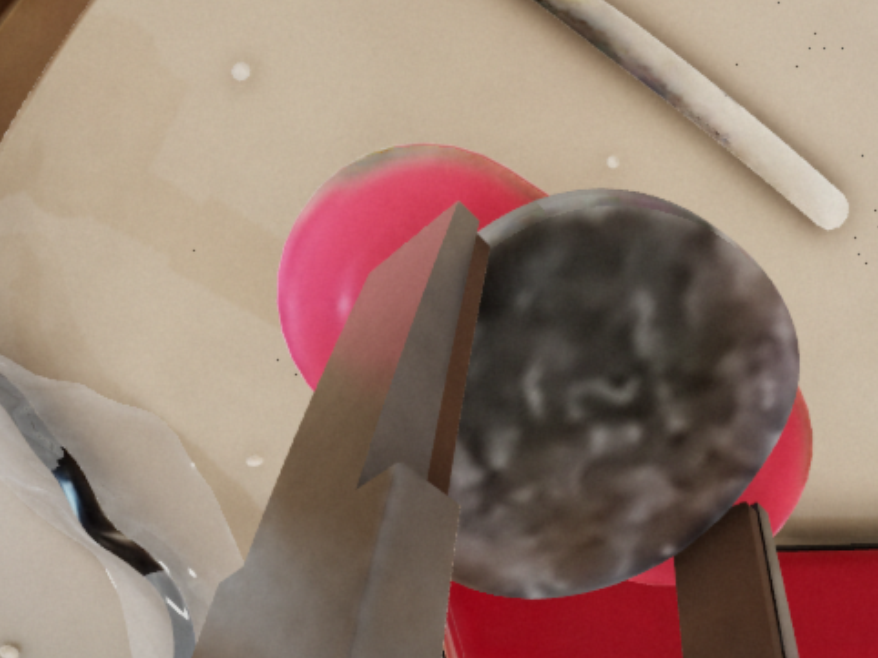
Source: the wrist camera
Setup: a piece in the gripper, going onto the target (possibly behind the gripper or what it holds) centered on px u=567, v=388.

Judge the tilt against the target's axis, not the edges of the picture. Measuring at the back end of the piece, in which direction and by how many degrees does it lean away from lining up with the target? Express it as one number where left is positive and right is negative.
-5°
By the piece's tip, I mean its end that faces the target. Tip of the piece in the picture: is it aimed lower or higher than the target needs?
higher
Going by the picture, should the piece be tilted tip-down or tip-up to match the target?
tip-down
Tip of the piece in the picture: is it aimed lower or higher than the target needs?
higher
